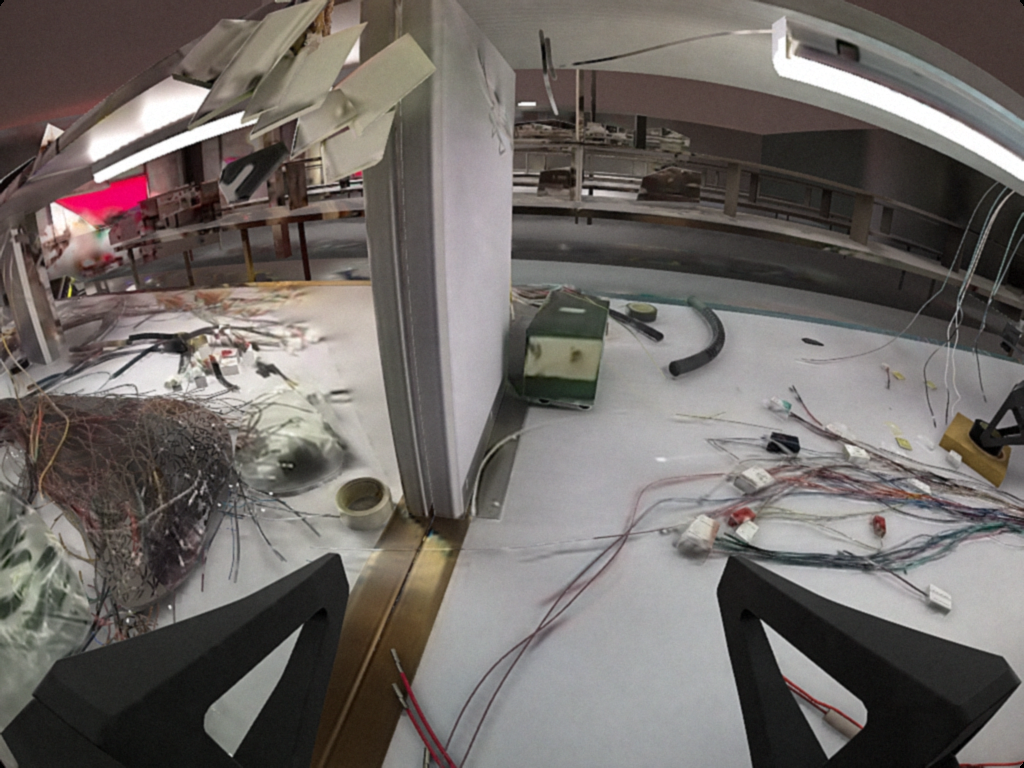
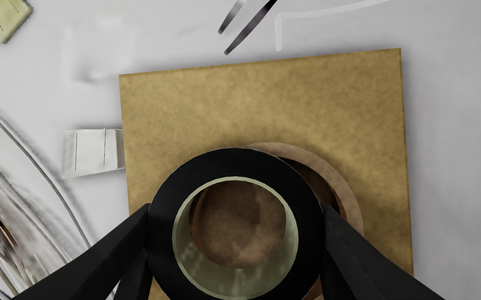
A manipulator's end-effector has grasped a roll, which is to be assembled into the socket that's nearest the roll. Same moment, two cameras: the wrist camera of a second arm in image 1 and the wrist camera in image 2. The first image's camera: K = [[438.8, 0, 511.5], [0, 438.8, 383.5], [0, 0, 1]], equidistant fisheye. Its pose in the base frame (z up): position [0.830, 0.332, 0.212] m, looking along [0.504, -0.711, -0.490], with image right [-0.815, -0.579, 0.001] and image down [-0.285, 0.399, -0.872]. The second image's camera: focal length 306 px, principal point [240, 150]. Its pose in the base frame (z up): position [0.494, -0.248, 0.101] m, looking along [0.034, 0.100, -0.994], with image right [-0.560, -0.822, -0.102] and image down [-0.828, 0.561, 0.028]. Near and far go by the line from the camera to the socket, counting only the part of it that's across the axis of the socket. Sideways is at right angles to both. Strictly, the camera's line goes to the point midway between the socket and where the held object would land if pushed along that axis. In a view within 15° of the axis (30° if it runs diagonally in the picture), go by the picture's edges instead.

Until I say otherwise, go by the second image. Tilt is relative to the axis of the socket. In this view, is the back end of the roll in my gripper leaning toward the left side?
No
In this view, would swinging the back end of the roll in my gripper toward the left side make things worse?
No
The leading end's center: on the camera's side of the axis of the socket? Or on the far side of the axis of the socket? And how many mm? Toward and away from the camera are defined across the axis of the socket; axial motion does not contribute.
camera's side, 3 mm
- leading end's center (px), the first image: [983, 444]
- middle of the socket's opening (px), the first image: [987, 445]
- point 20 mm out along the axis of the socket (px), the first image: [993, 432]
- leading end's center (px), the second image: [237, 220]
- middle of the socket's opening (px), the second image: [268, 234]
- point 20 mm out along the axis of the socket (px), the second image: [267, 252]
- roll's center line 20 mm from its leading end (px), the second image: [235, 238]
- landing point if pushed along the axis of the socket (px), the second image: [237, 219]
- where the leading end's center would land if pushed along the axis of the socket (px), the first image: [983, 445]
